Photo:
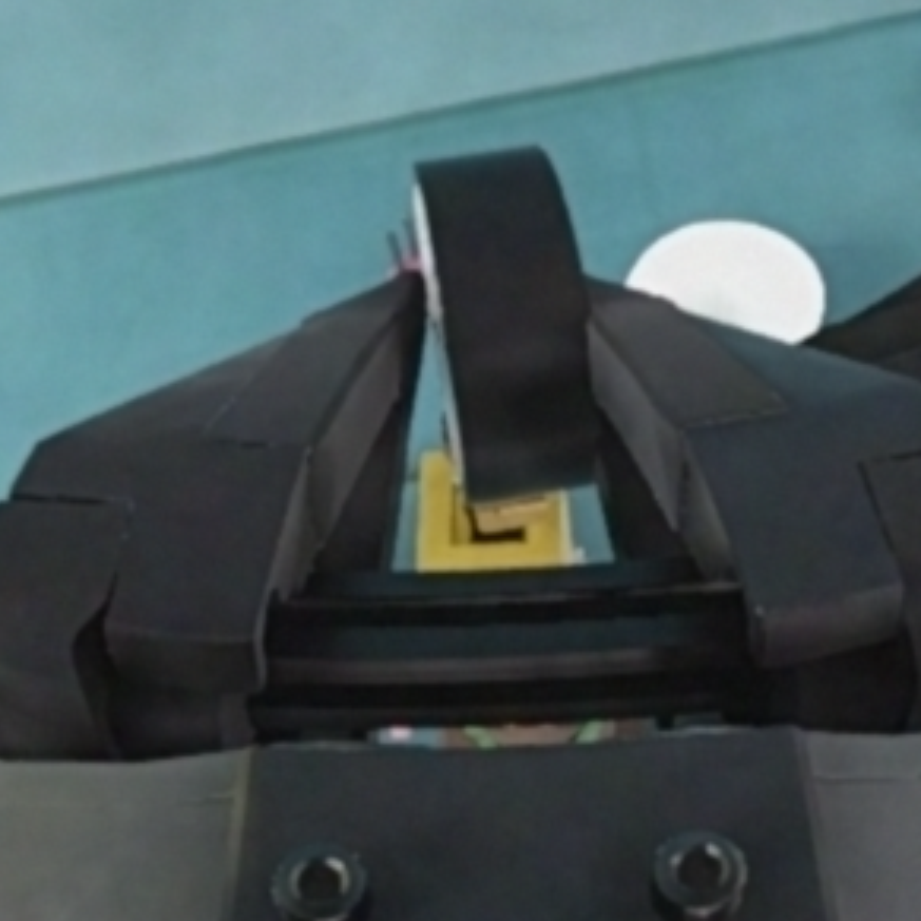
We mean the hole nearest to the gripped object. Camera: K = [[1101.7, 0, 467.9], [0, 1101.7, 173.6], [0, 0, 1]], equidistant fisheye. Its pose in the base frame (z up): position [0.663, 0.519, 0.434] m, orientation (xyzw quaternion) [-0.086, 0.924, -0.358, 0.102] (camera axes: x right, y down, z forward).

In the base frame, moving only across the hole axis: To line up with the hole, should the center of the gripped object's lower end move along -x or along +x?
+x
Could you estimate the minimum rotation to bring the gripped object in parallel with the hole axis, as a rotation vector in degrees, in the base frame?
[-5, 3, 0]
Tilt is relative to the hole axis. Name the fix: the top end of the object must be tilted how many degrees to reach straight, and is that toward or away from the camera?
4 degrees toward the camera
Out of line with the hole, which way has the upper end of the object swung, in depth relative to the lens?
Away from the lens
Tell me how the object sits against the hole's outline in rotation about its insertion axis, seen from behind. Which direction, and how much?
Counterclockwise, 11 degrees
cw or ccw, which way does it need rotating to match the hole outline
cw
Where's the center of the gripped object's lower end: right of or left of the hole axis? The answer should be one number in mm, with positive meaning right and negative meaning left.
3.4
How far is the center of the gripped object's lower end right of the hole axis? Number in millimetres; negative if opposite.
3.4
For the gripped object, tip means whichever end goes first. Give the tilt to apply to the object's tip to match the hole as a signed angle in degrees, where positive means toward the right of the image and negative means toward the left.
+5°
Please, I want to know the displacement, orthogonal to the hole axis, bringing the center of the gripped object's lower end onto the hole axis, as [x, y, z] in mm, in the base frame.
[4.1, -0.7, 0.0]
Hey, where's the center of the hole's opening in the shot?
(489, 510)
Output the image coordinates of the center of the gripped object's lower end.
(507, 504)
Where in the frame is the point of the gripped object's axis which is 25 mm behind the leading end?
(504, 426)
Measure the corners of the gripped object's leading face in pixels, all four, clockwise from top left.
(472, 484), (532, 474), (544, 525), (482, 535)
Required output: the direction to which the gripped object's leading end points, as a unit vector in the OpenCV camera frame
[0.05, 0.74, 0.67]
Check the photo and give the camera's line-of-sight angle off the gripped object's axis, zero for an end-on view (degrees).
30
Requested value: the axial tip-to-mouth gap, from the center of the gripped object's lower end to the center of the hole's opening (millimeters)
5.3
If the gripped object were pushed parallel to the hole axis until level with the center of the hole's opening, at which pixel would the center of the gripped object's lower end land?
(510, 517)
